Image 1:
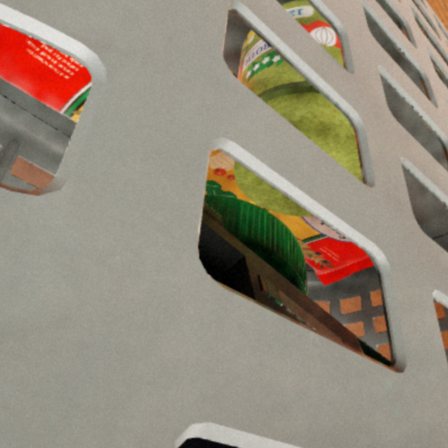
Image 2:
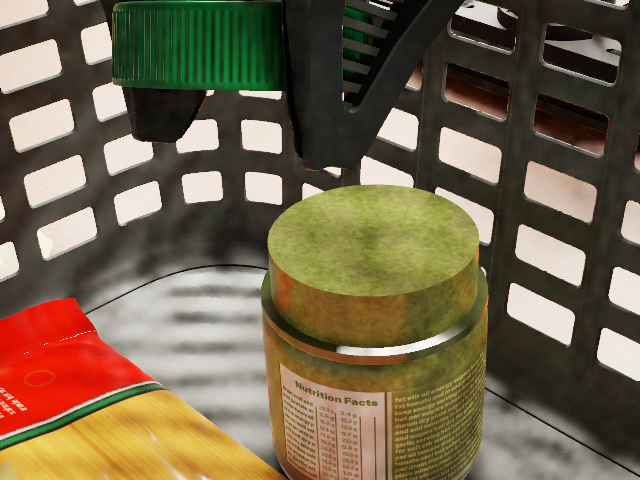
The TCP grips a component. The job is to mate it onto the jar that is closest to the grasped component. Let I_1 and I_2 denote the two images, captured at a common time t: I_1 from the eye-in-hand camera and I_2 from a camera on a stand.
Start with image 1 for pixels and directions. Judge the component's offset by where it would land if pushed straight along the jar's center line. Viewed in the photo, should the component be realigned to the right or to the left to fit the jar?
Right
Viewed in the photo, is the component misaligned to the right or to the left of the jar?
Left
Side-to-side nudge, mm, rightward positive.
33.0 mm
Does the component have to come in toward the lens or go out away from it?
in
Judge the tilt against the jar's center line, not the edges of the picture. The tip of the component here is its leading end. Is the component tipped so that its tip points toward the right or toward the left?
Its tip points toward the left.
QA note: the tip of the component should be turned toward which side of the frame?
Right
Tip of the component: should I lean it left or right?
Right.
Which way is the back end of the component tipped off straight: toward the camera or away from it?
The back end is tipped toward the camera.
